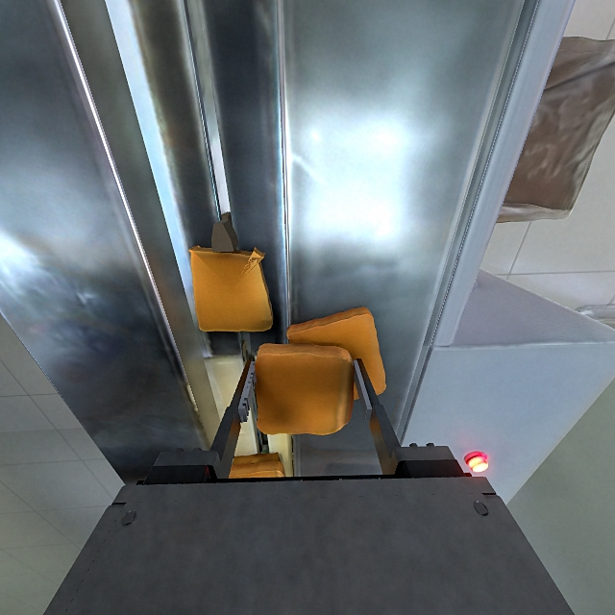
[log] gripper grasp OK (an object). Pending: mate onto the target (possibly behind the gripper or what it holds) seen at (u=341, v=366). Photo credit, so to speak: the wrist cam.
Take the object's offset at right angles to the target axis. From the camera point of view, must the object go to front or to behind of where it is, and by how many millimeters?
To front, 11.1 mm
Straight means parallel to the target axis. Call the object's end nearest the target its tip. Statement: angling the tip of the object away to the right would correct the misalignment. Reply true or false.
false
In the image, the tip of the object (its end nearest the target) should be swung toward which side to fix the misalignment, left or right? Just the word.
left
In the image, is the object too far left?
Yes
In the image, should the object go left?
No
